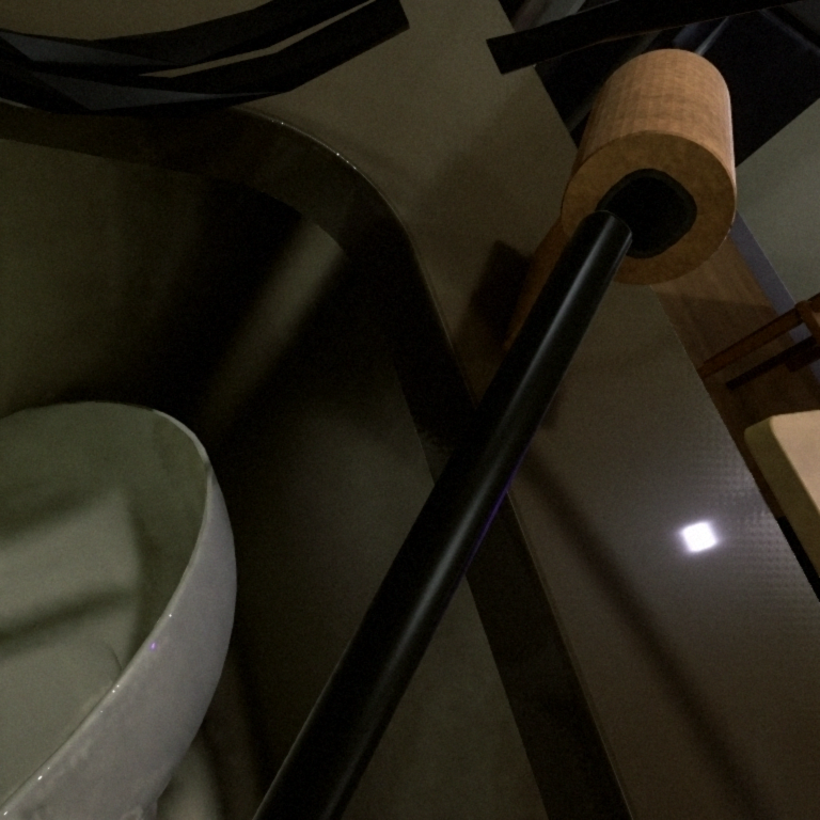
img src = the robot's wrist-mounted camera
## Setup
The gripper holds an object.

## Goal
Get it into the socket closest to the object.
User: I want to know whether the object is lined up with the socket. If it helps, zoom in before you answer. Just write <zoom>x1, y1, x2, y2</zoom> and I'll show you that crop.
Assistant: <zoom>360, 0, 820, 460</zoom>
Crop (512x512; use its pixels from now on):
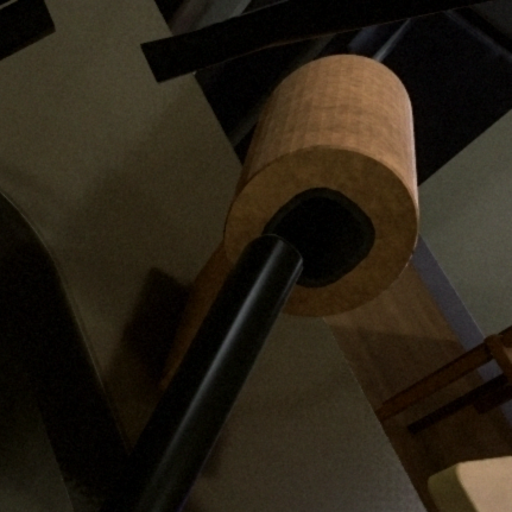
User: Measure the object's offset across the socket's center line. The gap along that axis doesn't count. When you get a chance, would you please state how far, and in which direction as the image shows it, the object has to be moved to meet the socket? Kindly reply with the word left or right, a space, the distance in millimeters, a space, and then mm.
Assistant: right 5.2 mm
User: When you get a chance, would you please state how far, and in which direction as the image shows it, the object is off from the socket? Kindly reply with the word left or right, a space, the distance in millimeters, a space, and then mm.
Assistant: left 5.2 mm
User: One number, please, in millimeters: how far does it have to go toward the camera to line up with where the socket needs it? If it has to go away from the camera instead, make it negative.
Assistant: -7.1 mm
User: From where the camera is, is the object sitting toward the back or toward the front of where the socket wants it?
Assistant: front
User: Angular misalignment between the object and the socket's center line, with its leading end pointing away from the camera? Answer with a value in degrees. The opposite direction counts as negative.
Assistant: -18
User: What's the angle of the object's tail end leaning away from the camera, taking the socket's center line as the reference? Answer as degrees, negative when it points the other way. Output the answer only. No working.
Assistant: 18
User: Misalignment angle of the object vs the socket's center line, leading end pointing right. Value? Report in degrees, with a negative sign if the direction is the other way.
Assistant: 13
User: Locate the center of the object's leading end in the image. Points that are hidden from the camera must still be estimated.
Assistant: (275, 253)
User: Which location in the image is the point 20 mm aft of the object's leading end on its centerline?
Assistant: (215, 367)
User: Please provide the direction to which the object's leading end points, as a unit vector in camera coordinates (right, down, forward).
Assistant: [0.48, -0.81, 0.34]
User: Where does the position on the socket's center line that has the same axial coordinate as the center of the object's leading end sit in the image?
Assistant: (307, 303)
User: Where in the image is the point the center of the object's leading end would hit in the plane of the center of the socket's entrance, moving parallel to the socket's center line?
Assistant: (288, 193)
